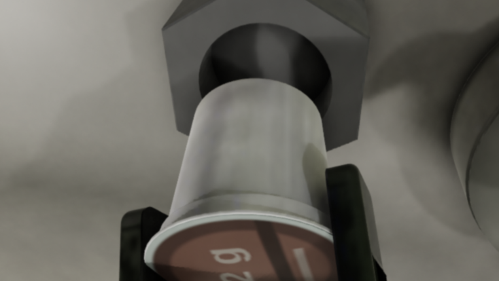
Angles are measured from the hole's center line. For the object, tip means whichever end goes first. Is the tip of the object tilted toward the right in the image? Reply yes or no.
no
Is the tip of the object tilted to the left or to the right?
The tip is tilted to the left.
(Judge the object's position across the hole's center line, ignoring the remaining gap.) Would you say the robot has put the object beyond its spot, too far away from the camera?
Yes
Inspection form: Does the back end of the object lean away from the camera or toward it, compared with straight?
The back end leans 14.1° away from the camera.
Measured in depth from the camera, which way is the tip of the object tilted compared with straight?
Toward the camera
